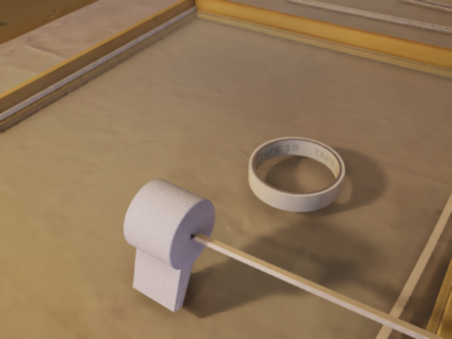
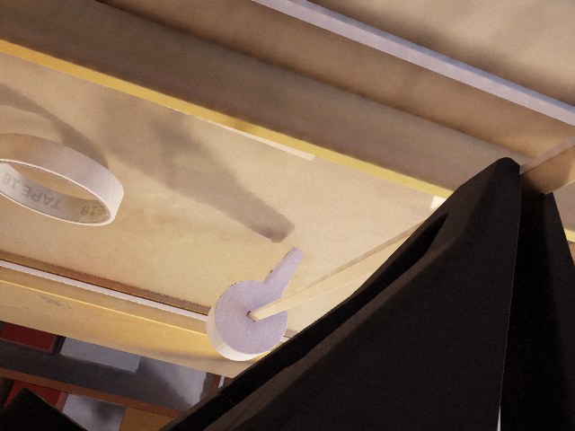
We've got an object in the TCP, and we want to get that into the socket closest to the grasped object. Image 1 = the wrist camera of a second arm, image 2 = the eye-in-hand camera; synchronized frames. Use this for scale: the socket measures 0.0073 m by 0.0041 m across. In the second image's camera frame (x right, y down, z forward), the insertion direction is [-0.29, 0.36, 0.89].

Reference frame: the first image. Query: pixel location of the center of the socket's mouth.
(193, 235)
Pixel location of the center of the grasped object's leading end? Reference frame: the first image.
(197, 236)
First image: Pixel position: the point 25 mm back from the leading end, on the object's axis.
(231, 251)
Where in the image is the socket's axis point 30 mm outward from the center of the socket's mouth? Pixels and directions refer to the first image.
(234, 255)
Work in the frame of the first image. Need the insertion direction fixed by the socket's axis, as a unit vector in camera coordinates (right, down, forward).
[-0.83, -0.34, 0.44]
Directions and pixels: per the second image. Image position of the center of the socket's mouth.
(252, 316)
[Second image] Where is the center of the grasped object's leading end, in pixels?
(253, 316)
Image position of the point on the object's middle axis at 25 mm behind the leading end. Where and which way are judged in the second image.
(262, 312)
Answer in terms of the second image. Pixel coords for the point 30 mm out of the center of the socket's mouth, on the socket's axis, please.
(263, 307)
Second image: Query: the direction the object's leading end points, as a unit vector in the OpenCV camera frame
[-0.26, 0.28, 0.92]
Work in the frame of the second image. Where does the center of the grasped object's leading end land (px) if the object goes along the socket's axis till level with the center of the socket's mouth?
(252, 317)
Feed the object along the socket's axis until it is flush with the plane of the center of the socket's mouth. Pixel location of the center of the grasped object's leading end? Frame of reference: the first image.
(193, 234)
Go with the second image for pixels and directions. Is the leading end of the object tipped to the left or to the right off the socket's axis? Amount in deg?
right, 1°
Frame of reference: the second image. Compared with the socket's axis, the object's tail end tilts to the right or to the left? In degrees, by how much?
left, 1°
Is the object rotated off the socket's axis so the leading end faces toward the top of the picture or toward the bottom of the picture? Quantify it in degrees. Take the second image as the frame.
up, 5°
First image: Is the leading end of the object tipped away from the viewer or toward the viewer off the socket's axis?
away
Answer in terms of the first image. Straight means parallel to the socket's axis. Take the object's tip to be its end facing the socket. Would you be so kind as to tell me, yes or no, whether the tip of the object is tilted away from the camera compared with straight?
Yes
